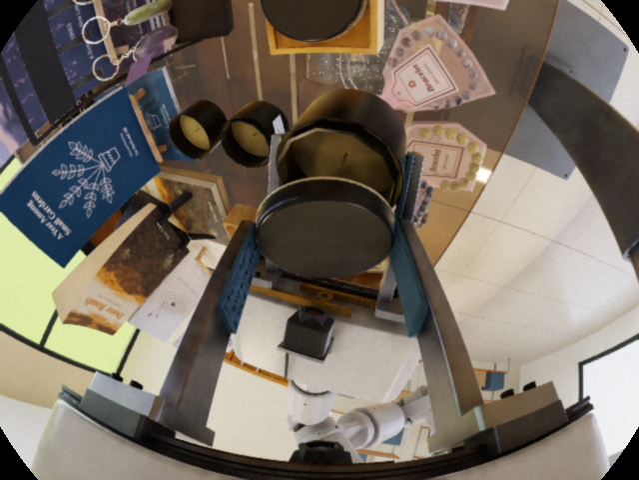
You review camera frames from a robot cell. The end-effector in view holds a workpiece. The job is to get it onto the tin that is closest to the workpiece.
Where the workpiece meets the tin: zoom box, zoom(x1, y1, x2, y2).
zoom(200, 20, 450, 270)
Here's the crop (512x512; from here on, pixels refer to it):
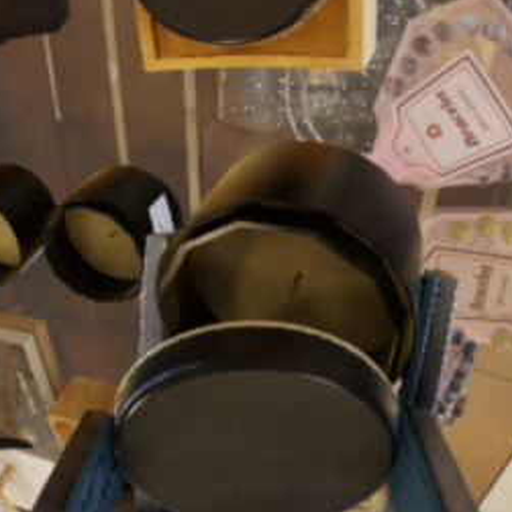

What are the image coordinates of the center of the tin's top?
(273,336)

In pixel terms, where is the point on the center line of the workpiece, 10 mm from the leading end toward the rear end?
(255,464)

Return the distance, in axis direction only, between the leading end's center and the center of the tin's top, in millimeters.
13.9

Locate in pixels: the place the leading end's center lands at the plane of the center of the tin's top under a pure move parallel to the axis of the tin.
(271,388)

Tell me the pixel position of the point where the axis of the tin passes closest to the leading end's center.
(257,377)

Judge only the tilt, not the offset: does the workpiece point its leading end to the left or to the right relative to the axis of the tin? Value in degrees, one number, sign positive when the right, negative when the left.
-15

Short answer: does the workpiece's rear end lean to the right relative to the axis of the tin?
Yes

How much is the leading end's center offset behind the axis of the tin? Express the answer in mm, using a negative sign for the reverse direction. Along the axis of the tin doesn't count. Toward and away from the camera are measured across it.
16.9

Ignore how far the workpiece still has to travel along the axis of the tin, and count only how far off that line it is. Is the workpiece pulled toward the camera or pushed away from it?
pushed

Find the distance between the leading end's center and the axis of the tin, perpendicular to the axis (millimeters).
17.3
